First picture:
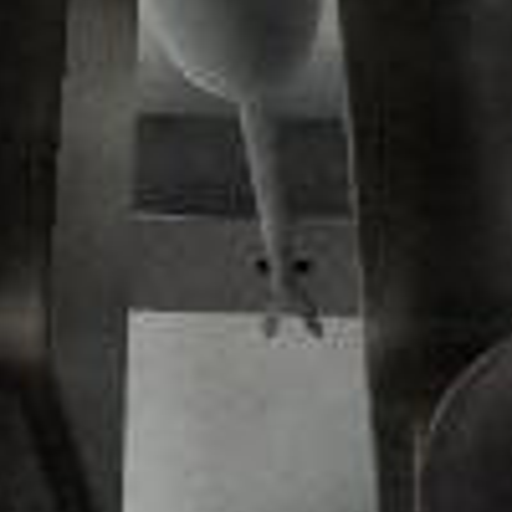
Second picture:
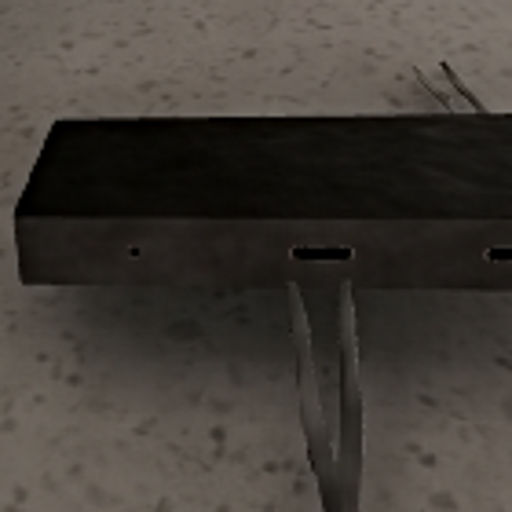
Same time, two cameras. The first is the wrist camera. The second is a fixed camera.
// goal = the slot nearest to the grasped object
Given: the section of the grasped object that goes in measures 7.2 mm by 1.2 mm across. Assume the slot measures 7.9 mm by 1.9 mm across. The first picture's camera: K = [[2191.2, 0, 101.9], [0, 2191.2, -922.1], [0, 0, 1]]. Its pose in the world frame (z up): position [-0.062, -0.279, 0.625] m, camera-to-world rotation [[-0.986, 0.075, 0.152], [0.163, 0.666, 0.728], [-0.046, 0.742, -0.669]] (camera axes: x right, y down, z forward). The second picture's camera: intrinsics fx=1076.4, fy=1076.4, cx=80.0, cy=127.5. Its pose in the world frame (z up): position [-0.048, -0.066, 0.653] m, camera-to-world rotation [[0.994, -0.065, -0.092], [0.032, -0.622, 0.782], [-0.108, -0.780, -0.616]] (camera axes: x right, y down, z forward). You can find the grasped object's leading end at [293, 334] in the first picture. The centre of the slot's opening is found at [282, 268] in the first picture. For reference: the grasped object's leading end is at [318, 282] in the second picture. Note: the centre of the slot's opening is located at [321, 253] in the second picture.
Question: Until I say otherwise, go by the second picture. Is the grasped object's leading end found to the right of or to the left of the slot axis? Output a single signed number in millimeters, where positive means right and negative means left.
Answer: -0.7
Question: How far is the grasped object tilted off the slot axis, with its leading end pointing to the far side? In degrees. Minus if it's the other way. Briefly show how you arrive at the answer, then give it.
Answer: If it were straight, the grasped object would be seen about 32° from end-on
It's seen about 42° from end-on
Its back end leans 42 - 32 = 10° to the far side, so its leading end points to the near side
Final answer: -10
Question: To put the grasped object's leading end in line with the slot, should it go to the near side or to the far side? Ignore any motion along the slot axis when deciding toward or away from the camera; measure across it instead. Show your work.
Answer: Leading end at [318, 282], slot at [321, 253]
Gap along the axis ≈ 18.2 mm
Pushed straight in, it lands at [311, 209]
Its miss has a component of 44.5 px to the near side
Scale that way ≈ 6.65 px/mm
Offset = 44.5 / 6.65 = 6.7 mm
Final answer: far side
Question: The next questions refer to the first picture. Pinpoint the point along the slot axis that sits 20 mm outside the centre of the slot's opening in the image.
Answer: [281, 273]
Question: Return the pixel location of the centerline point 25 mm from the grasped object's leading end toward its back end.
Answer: [288, 303]
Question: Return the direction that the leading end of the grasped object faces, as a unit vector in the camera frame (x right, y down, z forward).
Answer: [0.09, 0.60, 0.80]
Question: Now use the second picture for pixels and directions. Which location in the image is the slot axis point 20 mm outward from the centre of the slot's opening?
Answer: [330, 339]
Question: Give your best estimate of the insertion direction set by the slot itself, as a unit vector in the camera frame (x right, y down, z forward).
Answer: [0.15, -0.40, 0.90]
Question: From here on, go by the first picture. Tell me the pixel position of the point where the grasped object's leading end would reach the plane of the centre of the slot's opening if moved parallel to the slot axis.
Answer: [294, 326]
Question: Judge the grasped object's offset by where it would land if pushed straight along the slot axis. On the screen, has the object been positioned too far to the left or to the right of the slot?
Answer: It has been positioned too far to the right.
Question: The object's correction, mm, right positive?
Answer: -1.2 mm
